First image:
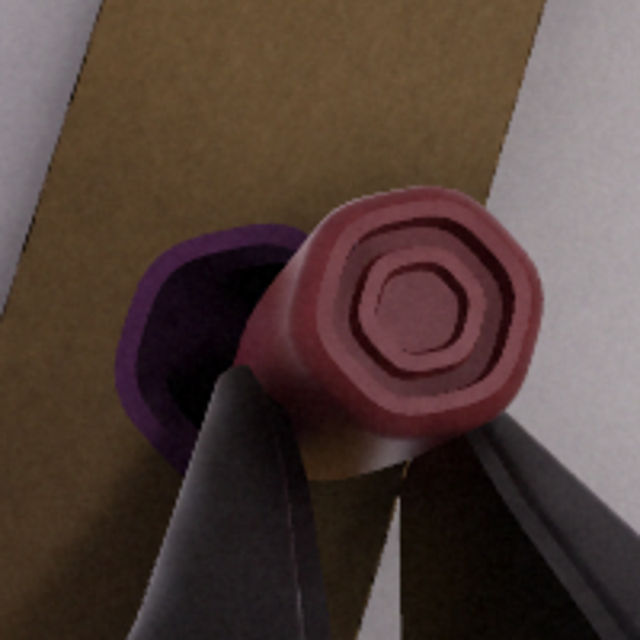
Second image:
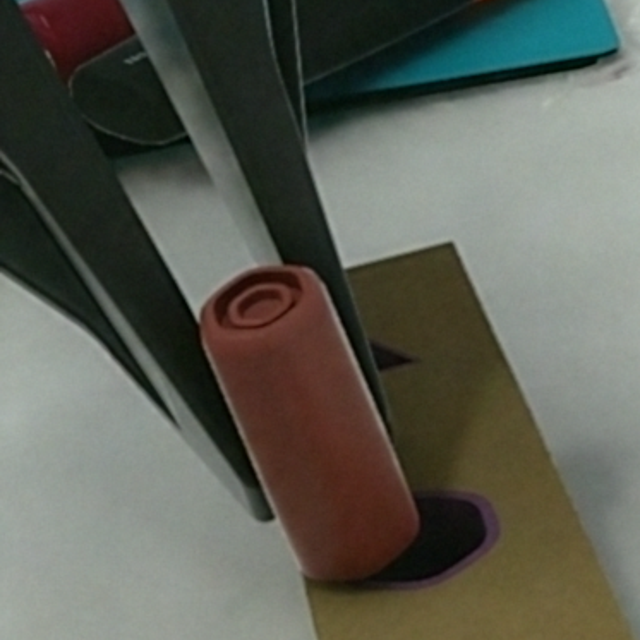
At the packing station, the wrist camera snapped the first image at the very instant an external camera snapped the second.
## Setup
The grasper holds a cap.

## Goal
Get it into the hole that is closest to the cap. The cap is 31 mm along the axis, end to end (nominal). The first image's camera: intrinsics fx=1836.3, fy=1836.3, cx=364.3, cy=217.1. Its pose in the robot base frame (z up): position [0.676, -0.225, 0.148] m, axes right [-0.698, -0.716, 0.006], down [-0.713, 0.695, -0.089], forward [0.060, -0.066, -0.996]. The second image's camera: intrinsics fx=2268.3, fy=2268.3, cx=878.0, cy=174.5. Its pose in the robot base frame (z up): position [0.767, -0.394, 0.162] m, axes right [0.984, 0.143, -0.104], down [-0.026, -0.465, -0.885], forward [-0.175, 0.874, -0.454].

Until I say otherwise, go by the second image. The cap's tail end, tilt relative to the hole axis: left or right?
left
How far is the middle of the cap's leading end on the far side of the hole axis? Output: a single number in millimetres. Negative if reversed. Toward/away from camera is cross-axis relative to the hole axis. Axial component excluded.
-0.4
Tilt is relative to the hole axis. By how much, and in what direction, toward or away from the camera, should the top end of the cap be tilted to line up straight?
8° away from the camera
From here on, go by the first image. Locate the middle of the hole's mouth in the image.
(251, 357)
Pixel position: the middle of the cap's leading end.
(332, 377)
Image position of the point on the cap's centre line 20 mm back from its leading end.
(386, 336)
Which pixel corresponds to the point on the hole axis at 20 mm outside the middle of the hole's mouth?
(229, 352)
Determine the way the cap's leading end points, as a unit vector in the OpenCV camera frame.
[-0.15, 0.19, 0.97]
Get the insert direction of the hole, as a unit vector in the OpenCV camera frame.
[-0.01, 0.09, 1.00]
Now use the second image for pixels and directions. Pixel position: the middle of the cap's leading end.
(357, 536)
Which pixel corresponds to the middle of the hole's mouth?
(415, 538)
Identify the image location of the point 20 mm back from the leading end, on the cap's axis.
(294, 386)
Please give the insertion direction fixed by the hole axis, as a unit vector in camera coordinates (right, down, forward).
[0.10, 0.89, 0.45]
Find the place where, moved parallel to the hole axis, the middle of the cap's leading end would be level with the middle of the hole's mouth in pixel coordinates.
(362, 556)
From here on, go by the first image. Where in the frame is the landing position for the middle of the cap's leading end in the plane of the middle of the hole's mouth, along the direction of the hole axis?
(333, 378)
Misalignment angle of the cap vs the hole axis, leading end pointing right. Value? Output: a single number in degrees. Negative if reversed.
-8
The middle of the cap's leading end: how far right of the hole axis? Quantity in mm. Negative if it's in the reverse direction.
+5.1
